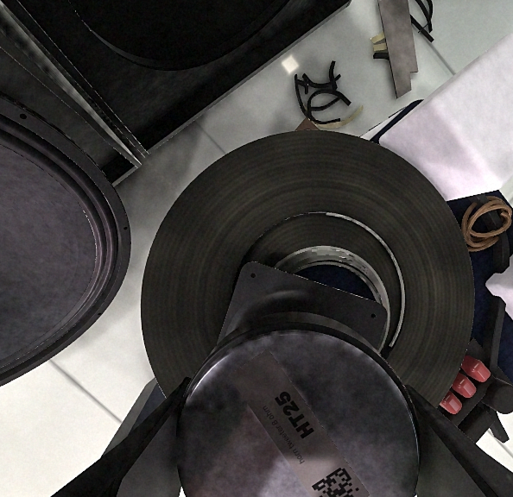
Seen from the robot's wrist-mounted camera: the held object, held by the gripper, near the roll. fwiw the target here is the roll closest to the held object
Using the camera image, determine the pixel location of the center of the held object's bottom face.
(292, 352)
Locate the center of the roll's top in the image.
(322, 302)
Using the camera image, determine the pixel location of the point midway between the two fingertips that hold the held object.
(294, 380)
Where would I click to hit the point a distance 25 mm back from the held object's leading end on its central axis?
(293, 369)
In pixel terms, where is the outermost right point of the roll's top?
(475, 297)
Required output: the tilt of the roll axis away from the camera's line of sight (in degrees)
21
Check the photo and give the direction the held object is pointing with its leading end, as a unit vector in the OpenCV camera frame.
[0.05, -0.01, 1.00]
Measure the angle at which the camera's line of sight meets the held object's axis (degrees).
20
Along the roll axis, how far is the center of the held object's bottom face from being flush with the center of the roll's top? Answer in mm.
13.9 mm
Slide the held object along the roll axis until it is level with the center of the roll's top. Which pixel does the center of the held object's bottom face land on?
(288, 344)
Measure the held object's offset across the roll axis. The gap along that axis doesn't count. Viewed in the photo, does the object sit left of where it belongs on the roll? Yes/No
Yes
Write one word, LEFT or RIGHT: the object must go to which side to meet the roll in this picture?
RIGHT
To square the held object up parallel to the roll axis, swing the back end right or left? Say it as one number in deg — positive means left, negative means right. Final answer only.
-12
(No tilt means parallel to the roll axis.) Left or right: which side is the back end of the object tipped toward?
Left
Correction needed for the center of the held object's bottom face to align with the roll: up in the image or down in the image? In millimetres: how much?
27.4 mm up
